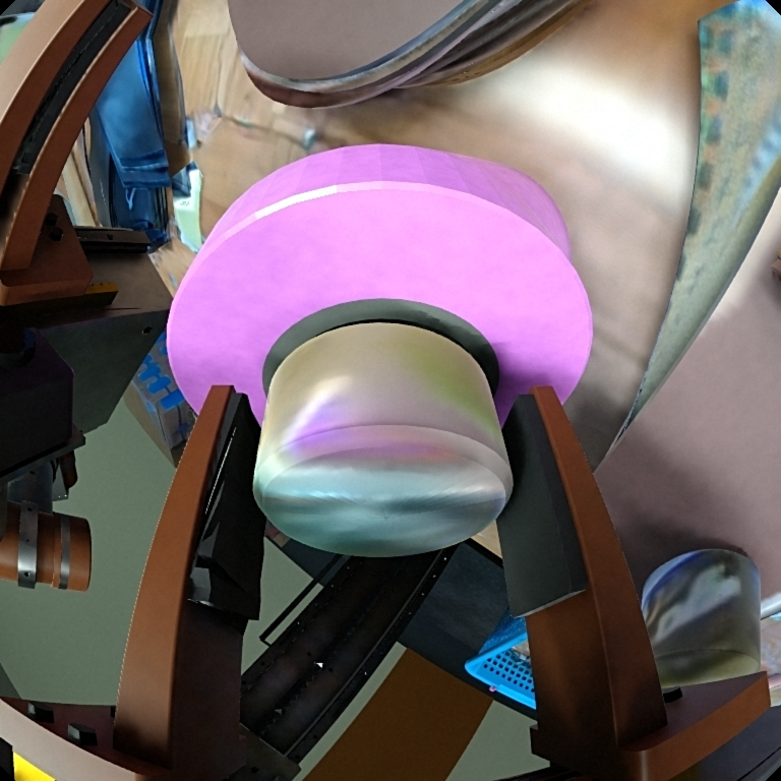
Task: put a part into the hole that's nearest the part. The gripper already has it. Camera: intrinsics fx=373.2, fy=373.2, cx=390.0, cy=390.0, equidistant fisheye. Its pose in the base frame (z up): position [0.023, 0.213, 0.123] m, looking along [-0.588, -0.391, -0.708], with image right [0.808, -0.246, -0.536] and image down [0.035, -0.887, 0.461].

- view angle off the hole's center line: 53.9 deg
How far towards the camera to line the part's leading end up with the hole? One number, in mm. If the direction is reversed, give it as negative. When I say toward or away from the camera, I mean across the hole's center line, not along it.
-9
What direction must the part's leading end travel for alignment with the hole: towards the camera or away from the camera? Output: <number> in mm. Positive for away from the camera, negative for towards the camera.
9
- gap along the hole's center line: 12 mm
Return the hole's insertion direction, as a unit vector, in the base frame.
[-0.42, 0.49, -0.77]
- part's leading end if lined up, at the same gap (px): (383, 438)
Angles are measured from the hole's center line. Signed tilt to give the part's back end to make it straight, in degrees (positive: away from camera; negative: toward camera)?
+6.9°
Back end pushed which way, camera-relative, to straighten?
Away from the camera.
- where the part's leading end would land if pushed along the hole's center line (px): (378, 372)
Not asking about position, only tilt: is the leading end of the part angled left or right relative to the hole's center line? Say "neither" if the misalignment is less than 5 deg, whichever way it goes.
neither
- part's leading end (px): (380, 417)
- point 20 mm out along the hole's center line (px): (385, 469)
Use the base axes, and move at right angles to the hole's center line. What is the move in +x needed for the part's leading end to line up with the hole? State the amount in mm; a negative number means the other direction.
-3
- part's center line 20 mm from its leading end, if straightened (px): (384, 509)
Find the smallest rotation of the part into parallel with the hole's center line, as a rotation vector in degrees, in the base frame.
[6, -1, -4]
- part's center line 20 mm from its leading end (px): (383, 504)
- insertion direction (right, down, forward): [-0.05, -0.80, 0.60]
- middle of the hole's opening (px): (382, 395)
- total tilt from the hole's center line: 6.9 deg
